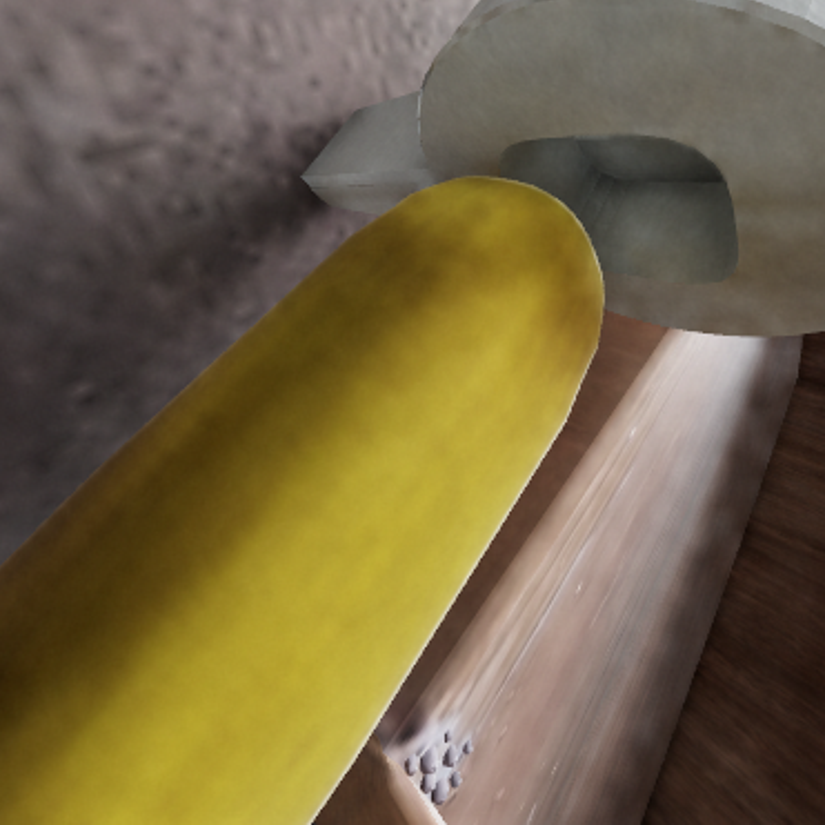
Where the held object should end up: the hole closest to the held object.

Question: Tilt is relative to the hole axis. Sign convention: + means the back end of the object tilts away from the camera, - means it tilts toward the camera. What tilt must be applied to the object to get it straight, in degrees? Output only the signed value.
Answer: +2
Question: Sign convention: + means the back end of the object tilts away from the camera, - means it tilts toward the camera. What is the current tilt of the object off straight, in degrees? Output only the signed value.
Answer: -2
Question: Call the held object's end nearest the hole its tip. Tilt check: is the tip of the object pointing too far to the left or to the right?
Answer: right
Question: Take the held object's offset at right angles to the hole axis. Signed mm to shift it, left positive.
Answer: -8.9 mm
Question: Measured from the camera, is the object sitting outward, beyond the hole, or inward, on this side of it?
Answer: Inward
